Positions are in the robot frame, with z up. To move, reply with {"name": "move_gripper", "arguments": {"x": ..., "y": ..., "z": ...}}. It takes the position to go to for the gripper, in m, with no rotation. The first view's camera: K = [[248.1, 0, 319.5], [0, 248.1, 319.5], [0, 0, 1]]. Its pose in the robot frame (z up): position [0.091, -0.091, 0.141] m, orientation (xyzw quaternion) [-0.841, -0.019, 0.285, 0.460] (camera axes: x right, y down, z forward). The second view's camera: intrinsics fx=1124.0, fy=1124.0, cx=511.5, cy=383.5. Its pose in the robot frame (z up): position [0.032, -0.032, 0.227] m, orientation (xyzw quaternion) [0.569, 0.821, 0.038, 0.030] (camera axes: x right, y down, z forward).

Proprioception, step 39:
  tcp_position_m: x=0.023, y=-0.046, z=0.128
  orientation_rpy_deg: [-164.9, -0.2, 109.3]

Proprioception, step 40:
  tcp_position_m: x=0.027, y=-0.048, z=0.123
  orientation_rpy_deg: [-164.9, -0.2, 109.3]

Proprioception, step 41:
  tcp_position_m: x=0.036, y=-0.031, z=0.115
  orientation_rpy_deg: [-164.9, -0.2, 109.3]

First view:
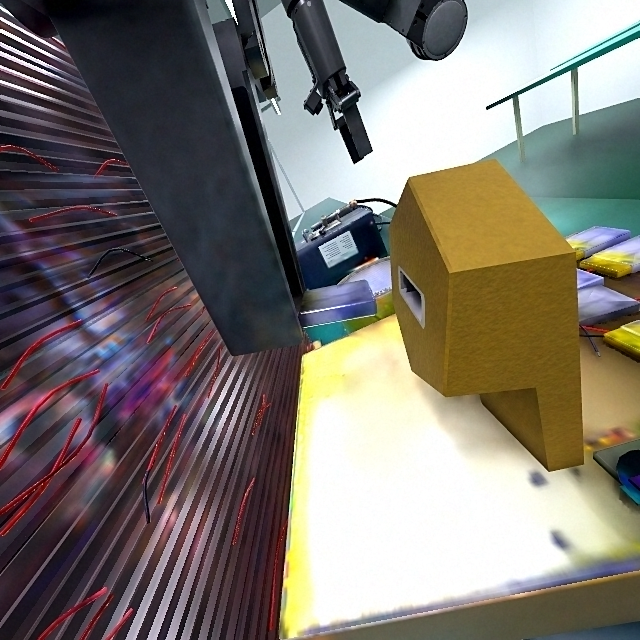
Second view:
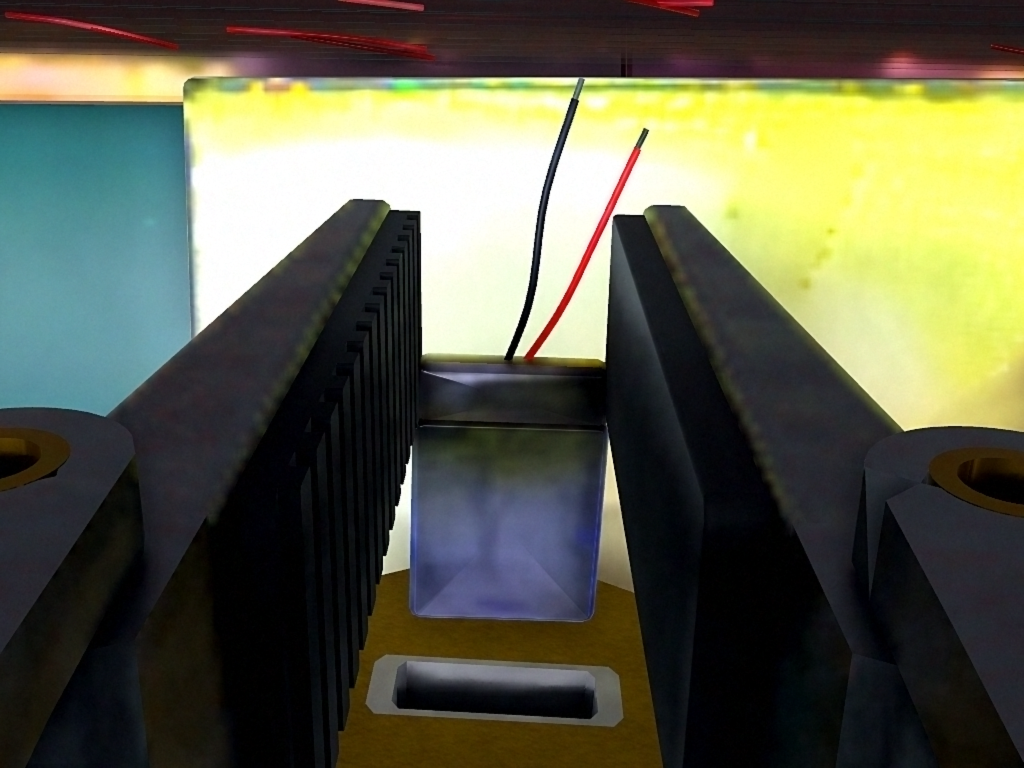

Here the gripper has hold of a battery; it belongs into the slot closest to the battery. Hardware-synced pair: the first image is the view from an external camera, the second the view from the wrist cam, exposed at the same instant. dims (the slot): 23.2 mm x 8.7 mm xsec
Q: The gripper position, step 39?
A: x=0.023, y=-0.046, z=0.128
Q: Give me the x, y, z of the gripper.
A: x=0.036, y=-0.031, z=0.115
